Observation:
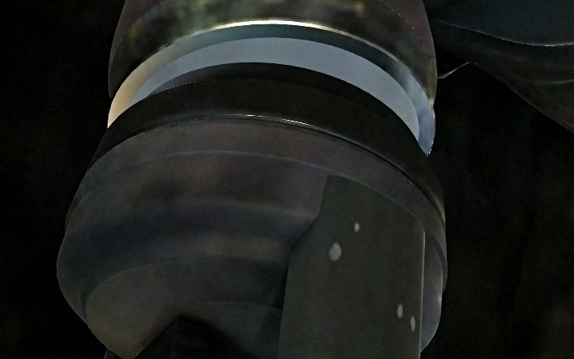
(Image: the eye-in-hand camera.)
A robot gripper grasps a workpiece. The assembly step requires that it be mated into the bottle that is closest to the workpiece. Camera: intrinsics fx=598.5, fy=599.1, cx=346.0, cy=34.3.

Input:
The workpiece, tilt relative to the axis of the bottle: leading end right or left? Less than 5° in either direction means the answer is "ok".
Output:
right
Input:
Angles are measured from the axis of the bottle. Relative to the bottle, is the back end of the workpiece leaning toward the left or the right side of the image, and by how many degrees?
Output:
Toward the left side, 8 degrees
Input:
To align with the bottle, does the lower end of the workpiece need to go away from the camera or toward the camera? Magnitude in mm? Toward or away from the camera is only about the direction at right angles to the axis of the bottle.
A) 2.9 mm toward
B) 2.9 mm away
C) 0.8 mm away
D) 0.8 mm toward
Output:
D
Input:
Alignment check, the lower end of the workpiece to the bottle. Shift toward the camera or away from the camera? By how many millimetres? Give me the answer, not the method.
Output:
0.8 mm toward
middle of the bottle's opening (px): (275, 144)
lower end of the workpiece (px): (275, 170)
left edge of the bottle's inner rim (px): (124, 142)
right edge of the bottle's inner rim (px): (417, 145)
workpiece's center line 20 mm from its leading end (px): (260, 248)
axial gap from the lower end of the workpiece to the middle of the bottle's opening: 7.0 mm
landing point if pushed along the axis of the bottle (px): (276, 146)
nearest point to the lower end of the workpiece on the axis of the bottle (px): (274, 168)
